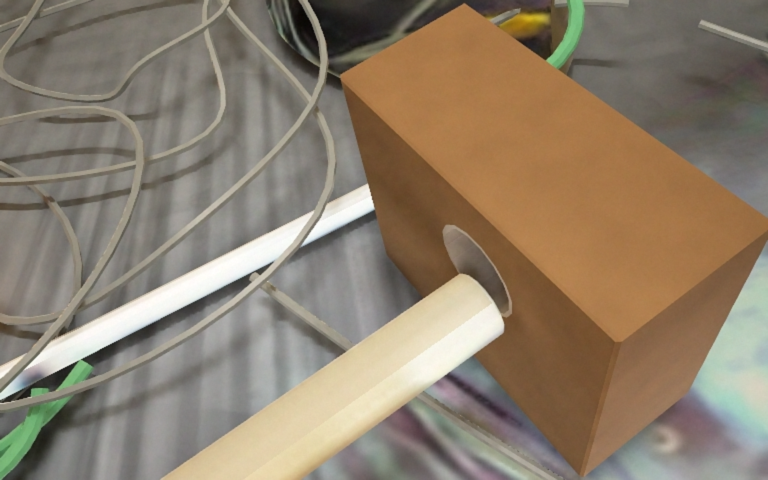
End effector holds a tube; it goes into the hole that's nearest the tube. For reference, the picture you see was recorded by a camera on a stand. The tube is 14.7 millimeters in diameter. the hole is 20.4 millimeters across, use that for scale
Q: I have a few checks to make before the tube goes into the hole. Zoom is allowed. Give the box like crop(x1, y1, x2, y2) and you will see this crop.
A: crop(190, 90, 580, 480)
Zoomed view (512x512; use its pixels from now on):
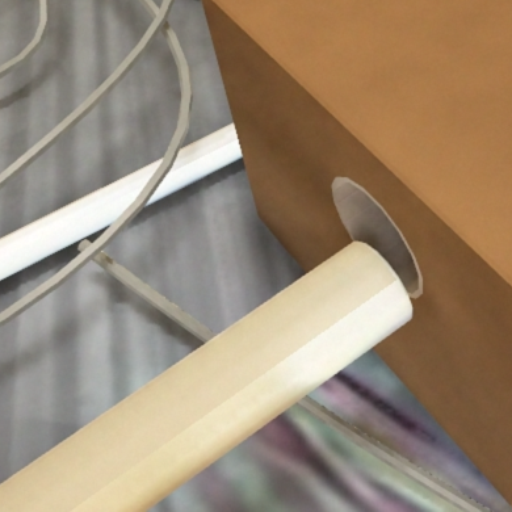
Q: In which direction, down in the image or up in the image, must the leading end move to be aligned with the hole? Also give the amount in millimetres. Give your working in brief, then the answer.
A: Leading end at (384, 279), hole at (375, 237)
Gap along the axis ≈ 2.3 mm
Pushed straight in, it lands at (395, 270)
Its miss has a component of 38.6 px down in the image
Scale that way ≈ 6.46 px/mm
Offset = 38.6 / 6.46 = 6.0 mm
Answer: Up, 6.0 mm
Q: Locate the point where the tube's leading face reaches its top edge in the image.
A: (356, 239)
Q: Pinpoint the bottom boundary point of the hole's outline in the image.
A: (415, 292)
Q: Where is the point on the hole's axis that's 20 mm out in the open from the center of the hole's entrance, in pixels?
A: (271, 309)
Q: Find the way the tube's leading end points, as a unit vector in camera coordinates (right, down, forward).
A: [0.82, -0.53, 0.23]
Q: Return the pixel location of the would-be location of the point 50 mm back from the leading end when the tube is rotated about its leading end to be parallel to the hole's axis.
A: (110, 471)
